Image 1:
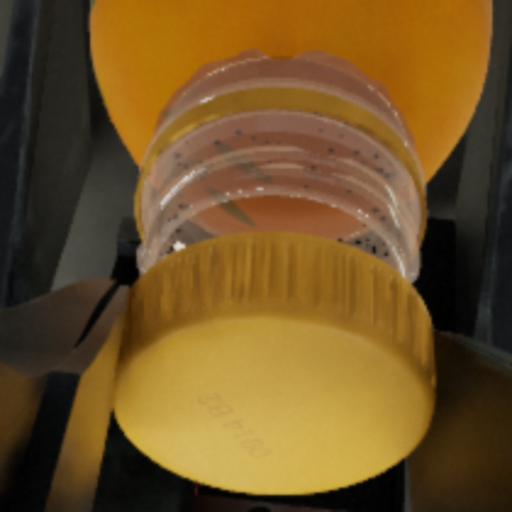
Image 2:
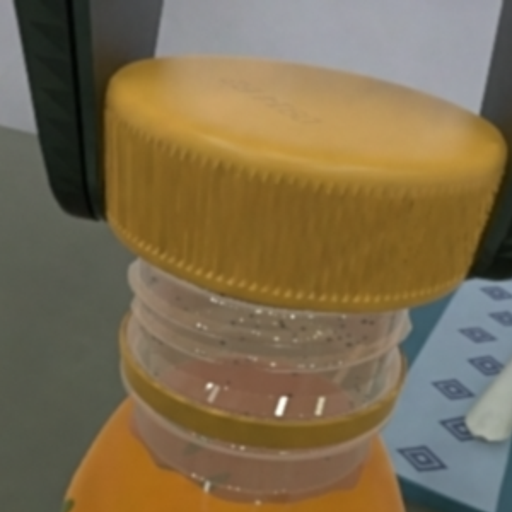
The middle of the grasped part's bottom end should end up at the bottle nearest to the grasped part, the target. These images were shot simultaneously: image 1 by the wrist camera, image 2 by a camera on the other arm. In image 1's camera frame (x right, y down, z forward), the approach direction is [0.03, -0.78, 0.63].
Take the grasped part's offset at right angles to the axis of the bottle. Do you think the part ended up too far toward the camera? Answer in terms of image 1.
No

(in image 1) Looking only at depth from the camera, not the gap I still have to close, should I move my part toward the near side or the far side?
Toward the near side.

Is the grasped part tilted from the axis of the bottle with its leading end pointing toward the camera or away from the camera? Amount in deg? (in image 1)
Toward, 0.9°
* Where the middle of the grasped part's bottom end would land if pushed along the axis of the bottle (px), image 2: (283, 268)
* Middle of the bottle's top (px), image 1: (276, 287)

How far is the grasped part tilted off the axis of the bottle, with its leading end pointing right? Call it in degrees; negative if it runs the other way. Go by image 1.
-0.5
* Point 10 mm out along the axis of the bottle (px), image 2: (292, 159)
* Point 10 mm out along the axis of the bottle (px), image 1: (273, 348)
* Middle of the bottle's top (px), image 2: (278, 251)
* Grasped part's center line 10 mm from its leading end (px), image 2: (307, 122)
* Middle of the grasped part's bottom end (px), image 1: (275, 341)
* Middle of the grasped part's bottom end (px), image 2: (289, 227)
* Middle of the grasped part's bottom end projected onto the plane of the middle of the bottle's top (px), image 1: (276, 314)
